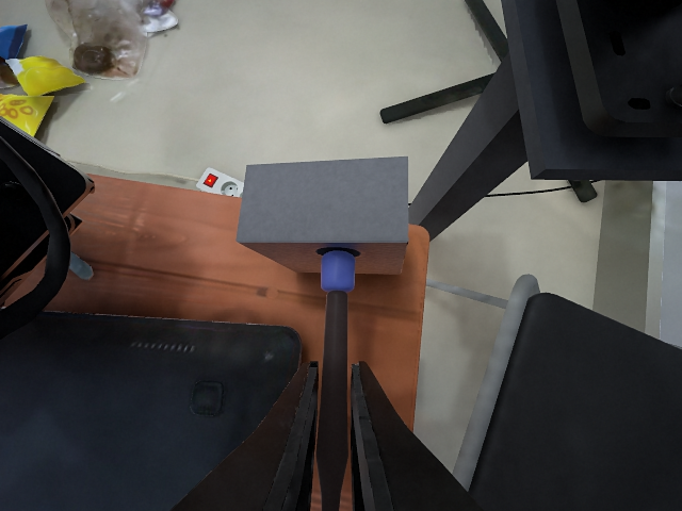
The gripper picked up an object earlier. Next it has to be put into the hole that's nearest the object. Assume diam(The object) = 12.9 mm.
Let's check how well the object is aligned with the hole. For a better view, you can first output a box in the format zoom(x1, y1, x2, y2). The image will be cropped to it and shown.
zoom(270, 220, 410, 360)
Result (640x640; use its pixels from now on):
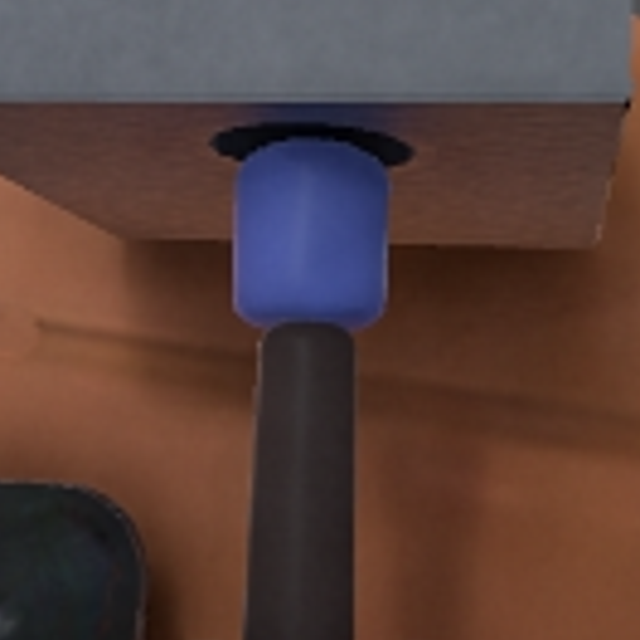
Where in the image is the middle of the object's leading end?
(314, 154)
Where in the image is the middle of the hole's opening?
(312, 149)
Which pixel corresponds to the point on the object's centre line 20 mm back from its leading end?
(306, 392)
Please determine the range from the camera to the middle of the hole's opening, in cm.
10.5 cm
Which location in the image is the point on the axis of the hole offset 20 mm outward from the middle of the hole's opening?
(299, 389)
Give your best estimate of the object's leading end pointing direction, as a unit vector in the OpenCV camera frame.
[0.03, -0.95, 0.30]
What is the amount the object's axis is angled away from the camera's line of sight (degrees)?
72.2
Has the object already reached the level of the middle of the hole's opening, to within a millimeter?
Yes
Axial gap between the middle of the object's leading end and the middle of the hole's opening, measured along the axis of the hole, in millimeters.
0 mm
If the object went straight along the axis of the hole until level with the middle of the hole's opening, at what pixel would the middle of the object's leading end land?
(314, 151)
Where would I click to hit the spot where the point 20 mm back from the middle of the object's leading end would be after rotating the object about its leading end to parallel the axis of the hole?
(301, 394)
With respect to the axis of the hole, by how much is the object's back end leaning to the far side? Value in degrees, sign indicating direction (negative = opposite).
-4.6
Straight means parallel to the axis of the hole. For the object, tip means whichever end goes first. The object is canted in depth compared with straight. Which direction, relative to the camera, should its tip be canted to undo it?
Toward the camera
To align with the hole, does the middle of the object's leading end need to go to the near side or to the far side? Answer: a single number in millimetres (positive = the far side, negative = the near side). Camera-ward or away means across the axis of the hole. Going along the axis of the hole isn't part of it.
0
